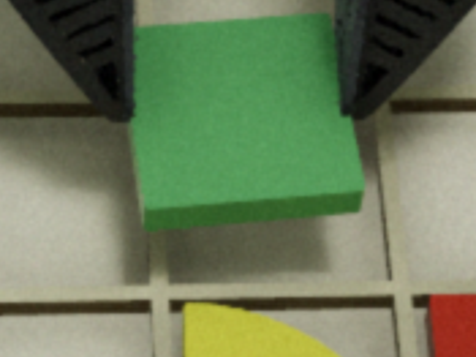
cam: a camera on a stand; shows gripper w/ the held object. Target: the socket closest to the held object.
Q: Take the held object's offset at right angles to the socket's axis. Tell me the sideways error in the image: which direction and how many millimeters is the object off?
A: Left, 5.5 mm
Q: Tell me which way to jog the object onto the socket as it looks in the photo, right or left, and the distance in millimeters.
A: Right, 5.5 millimeters
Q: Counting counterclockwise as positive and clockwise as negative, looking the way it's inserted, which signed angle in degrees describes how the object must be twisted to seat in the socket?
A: -5°
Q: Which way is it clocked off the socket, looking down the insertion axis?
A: Counterclockwise
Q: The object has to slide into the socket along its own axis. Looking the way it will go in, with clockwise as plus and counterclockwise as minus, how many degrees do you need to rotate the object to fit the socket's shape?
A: +5°
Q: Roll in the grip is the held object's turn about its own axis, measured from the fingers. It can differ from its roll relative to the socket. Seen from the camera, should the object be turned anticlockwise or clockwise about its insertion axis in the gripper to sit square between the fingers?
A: Clockwise
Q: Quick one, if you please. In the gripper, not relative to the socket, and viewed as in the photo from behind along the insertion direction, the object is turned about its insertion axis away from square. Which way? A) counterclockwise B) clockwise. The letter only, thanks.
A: A
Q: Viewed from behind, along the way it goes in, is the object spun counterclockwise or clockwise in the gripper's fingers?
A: counterclockwise
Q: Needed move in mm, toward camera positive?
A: -2.3 mm
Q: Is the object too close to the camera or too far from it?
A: Too close
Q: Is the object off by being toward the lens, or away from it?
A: Toward the lens, 2.3 mm.
